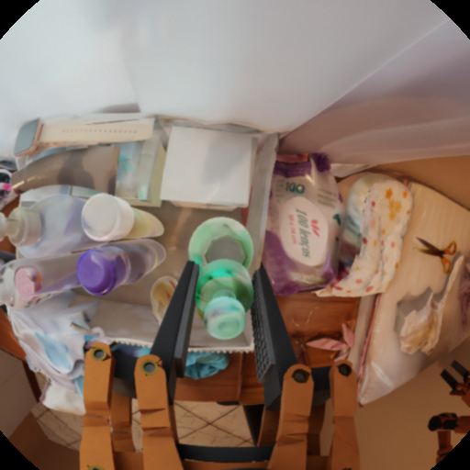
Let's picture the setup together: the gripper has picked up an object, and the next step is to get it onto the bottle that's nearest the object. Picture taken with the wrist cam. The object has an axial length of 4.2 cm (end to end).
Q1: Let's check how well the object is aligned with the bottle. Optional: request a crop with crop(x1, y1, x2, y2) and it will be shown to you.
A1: crop(140, 190, 290, 340)
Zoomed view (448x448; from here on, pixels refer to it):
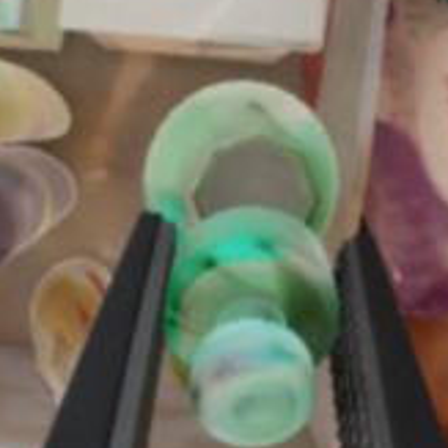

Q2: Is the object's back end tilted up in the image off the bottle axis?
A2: no

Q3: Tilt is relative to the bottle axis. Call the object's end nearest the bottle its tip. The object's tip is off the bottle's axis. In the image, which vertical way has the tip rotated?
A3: Up

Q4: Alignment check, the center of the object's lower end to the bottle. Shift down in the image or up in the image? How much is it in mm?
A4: 16 mm up

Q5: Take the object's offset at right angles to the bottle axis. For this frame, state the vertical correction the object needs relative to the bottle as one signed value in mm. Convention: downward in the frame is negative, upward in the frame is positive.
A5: +16 mm

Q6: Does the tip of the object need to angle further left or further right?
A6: Further left
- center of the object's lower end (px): (251, 280)
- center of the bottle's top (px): (258, 198)
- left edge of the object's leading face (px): (171, 278)
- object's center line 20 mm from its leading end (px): (251, 331)
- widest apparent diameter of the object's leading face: 160 px
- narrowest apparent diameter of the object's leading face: 140 px
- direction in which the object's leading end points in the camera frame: [-0.05, -0.25, 0.97]

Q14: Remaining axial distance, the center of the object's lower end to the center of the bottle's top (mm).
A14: Can't tell exactly from nearly end-on: about 0 to 9 mm. A look from the side would help.
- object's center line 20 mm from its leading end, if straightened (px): (263, 307)
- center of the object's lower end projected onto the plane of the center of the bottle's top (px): (248, 272)
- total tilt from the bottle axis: 14.8°
